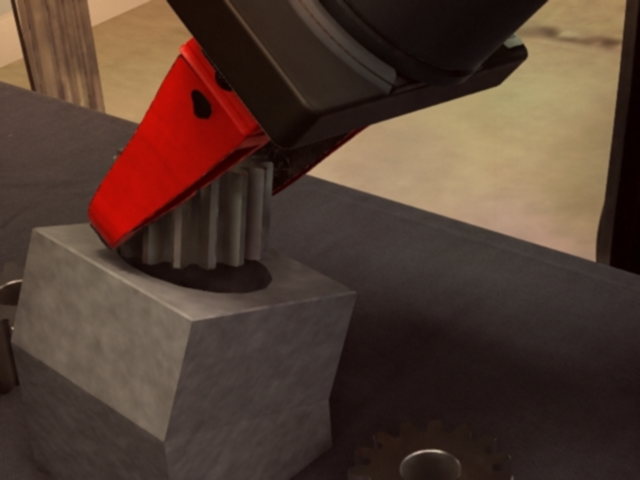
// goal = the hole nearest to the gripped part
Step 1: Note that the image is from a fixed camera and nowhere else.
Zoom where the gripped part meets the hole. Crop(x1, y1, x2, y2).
crop(50, 80, 340, 370)
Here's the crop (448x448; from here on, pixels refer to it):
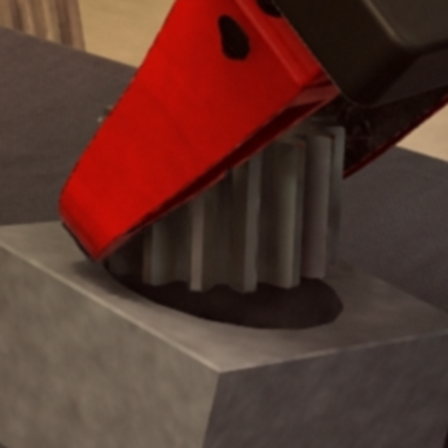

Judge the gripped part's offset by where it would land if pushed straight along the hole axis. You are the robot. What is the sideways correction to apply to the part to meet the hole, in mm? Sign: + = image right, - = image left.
+2 mm

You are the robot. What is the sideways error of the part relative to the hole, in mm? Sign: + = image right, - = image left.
-2 mm

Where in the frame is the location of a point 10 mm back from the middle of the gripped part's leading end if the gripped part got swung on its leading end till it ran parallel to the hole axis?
(229, 204)

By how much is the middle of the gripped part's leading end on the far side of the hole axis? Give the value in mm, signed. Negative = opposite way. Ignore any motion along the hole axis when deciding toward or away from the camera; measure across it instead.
0

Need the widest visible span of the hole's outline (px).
246 px

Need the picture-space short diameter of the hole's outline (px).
79 px

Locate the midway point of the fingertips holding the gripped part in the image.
(177, 235)

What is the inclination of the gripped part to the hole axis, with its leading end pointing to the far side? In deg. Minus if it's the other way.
-1

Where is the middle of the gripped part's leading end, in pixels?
(217, 257)

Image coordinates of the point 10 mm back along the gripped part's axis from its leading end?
(219, 202)

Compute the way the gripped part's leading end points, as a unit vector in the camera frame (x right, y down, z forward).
[-0.06, 0.96, 0.28]

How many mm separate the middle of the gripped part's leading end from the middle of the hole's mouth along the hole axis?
4 mm

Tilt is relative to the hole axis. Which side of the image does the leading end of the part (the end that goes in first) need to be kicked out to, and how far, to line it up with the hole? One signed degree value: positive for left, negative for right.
10°

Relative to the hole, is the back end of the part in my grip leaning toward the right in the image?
No

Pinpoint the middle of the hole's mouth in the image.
(223, 280)

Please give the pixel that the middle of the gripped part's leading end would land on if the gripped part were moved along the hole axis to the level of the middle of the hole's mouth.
(212, 279)
